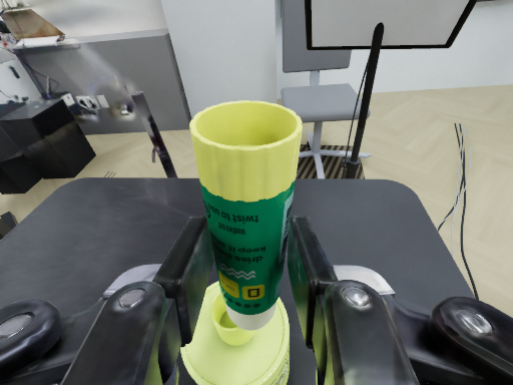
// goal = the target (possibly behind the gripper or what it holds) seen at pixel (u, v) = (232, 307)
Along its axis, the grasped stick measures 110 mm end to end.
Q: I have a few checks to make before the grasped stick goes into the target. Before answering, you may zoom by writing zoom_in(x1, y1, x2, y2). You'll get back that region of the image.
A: zoom_in(100, 75, 410, 385)
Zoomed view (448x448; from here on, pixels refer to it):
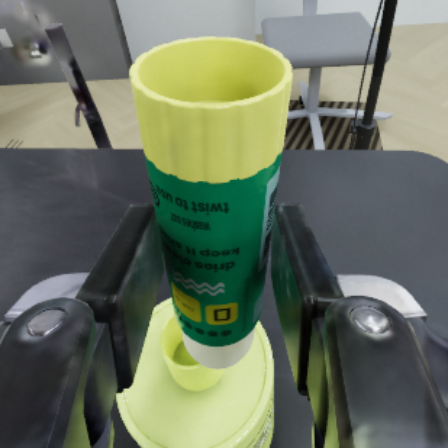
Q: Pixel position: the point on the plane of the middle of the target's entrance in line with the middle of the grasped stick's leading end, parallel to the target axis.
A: (225, 367)
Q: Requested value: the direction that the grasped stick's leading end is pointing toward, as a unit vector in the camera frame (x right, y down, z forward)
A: [0.00, 0.76, 0.65]
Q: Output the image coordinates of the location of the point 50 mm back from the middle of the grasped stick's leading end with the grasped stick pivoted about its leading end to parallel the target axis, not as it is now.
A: (203, 259)
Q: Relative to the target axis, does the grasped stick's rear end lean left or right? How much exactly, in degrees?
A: right, 4 deg
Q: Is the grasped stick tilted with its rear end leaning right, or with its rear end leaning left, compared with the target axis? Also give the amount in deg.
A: right, 4 deg
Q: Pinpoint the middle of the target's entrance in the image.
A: (191, 335)
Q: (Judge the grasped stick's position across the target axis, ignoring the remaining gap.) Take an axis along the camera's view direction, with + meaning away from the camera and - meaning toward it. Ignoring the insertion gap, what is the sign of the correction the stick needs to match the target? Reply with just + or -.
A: +
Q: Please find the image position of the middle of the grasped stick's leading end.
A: (218, 335)
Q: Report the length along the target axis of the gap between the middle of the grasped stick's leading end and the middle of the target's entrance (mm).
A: 32.2 mm
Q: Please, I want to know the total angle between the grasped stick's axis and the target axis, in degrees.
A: 5 deg
